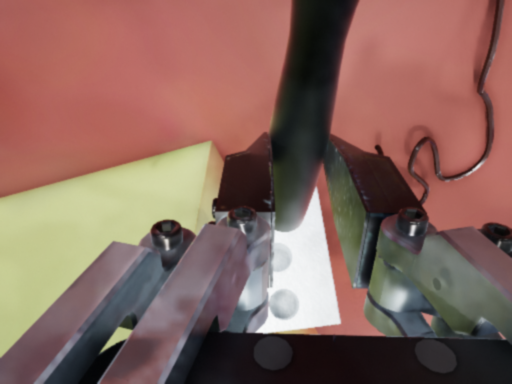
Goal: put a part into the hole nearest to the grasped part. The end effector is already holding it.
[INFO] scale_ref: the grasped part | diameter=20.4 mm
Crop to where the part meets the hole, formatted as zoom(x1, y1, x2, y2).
zoom(170, 80, 360, 270)
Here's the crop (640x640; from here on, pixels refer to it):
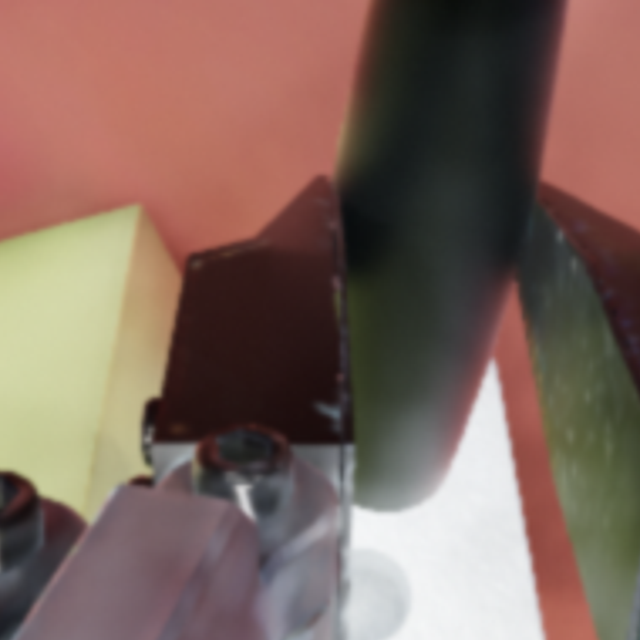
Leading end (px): (383,449)
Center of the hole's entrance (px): (362,596)
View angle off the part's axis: 22 degrees
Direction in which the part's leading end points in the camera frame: [0.00, 0.41, 0.91]

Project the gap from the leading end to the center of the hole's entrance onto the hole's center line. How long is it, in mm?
Unclear from nearly end-on: roughly 87 to 116 mm. A look from the side would help.
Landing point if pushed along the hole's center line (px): (370,560)
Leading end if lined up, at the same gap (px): (370,504)

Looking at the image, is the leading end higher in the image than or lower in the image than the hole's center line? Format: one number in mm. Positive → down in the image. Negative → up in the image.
-7.9

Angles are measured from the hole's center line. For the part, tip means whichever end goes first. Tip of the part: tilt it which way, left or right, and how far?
2° to the right

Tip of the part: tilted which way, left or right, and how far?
2° to the left

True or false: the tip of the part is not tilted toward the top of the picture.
True
